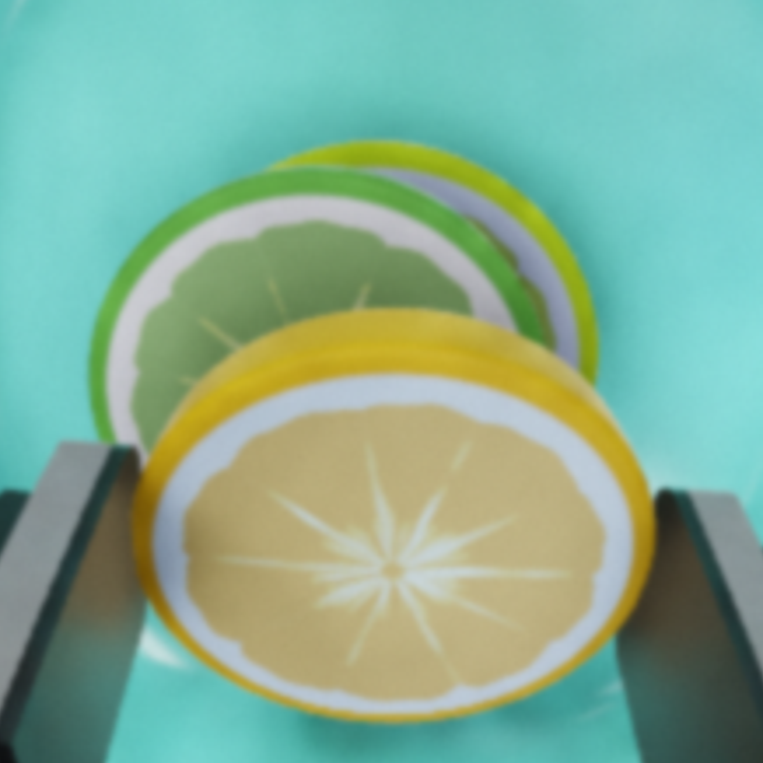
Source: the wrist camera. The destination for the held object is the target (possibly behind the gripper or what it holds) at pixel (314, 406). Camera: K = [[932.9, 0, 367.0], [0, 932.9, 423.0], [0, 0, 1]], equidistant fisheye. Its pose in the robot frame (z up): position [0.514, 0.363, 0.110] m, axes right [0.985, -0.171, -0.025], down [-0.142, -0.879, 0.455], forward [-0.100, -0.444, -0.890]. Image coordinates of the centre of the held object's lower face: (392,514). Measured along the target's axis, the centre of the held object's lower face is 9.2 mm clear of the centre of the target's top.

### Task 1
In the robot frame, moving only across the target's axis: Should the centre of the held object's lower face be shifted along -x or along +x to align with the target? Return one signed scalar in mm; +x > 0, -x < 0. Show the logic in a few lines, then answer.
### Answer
Move right ≈ -8.9 mm, along [0.97, -0.25, 0.00]
Move to the far side ≈ -6.8 mm, along [-0.25, -0.97, 0.00]
x: -8.9 × 0.97 + -6.8 × -0.25 = -6.9 mm
=> -6.9

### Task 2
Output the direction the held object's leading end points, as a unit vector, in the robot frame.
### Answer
[0.02, 0.17, -0.98]

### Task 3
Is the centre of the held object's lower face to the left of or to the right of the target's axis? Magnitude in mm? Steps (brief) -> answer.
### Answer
Leading end at (392,514), target at (314,406)
Gap along the axis ≈ 9.2 mm
Pushed straight on, it lands at (392,468)
Its miss has a component of 82.7 px right
Scale that way ≈ 9.31 px/mm
Offset = 82.7 / 9.31 = 8.9 mm
=> 8.9 mm right

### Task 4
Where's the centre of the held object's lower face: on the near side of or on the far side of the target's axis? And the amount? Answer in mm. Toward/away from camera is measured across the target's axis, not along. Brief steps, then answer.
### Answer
Leading end at (392,514), target at (314,406)
Gap along the axis ≈ 9.2 mm
Pushed straight on, it lands at (392,468)
Its miss has a component of 55.7 px to the far side
Scale that way ≈ 8.21 px/mm
Offset = 55.7 / 8.21 = 6.8 mm
=> 6.8 mm to the far side

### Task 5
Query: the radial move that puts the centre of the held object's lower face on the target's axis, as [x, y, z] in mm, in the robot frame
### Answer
[-6.9, 8.8, 0.0]

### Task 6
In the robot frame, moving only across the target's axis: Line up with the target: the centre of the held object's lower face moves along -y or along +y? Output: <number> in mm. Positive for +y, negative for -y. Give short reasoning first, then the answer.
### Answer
Move right ≈ -8.9 mm, along [0.97, -0.25, 0.00]
Move to the far side ≈ -6.8 mm, along [-0.25, -0.97, 0.00]
y: -8.9 × -0.25 + -6.8 × -0.97 = 8.8 mm
=> 8.8

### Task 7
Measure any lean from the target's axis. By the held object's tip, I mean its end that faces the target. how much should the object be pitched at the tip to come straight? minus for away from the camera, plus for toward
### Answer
-10°

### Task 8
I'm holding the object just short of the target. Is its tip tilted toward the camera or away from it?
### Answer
Toward the camera.
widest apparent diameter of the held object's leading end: 479 px
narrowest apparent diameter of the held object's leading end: 360 px
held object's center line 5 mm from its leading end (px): (392,549)
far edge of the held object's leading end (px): (373,663)
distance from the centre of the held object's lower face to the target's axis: 11.2 mm
